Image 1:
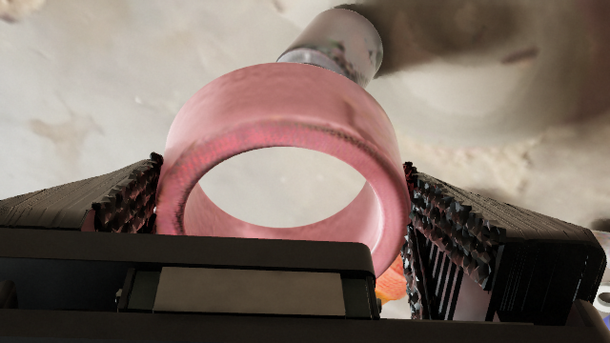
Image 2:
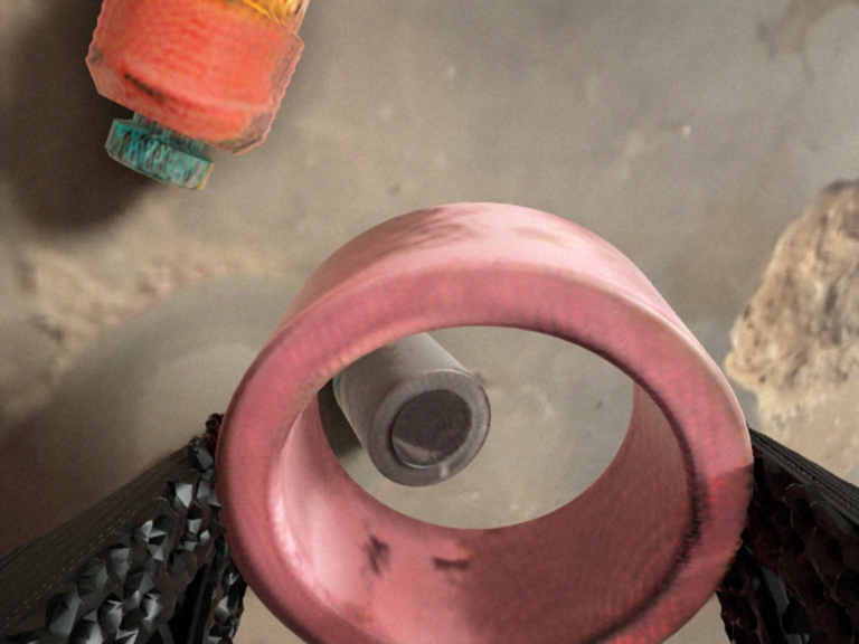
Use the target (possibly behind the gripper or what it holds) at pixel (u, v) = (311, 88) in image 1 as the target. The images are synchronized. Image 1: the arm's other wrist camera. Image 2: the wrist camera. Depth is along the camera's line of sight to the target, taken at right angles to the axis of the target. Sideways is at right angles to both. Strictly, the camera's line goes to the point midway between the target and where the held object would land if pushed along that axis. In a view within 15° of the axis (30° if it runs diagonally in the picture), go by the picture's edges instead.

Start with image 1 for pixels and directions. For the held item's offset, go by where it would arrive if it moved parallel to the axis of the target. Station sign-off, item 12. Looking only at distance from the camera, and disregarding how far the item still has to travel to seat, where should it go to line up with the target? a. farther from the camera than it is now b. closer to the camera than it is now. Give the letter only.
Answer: b
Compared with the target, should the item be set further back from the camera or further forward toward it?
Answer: Further forward
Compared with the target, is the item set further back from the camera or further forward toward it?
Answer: Further back
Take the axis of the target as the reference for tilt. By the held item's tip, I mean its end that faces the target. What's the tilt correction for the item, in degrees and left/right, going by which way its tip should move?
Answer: 21° right
